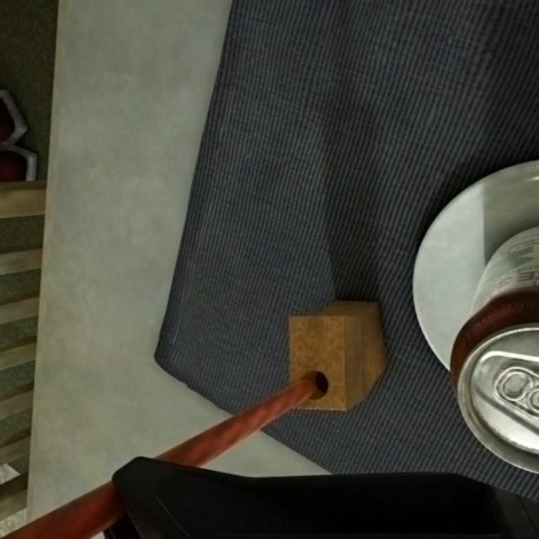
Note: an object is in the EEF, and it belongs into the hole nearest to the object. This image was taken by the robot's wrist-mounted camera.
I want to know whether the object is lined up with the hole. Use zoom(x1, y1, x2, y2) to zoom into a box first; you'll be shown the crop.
zoom(260, 330, 360, 430)
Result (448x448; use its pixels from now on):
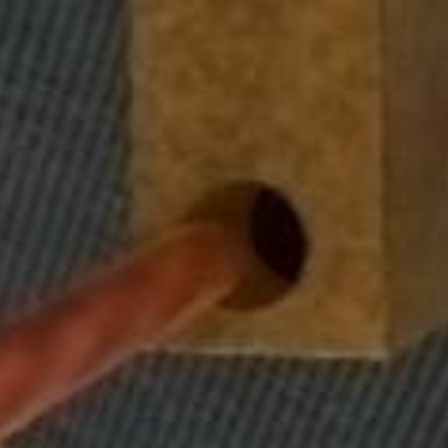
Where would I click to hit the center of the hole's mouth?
[242, 245]
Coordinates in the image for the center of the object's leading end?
[204, 260]
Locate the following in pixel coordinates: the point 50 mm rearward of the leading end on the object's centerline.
[37, 357]
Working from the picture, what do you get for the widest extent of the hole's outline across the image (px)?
133 px
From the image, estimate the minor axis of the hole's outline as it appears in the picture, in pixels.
126 px
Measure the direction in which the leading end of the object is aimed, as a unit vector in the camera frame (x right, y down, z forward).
[0.35, 0.04, 0.94]
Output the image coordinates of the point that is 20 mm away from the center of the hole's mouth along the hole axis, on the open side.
[194, 259]
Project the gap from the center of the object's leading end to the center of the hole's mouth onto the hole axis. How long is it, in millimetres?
Hard to tell from nearly end-on: probably 0 to 25 mm. A side view would help.
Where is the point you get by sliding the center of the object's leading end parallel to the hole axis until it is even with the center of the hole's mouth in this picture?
[223, 254]
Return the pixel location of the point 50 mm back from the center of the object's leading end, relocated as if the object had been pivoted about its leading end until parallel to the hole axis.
[57, 305]
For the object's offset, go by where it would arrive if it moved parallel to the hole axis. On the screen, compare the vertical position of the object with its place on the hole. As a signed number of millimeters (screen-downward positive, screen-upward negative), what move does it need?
-1 mm
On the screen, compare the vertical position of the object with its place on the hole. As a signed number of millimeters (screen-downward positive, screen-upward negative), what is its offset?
+1 mm
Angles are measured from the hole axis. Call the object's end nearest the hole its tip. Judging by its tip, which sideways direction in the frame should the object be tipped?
Left
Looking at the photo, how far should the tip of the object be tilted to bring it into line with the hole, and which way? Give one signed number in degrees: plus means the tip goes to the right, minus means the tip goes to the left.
-2°
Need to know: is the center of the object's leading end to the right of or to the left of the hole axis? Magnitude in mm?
left, 2 mm
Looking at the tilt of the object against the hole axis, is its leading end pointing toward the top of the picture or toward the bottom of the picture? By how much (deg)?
up, 5°
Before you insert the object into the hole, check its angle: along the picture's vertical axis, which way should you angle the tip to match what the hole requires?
Down
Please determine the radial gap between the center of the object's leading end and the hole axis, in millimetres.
2 mm
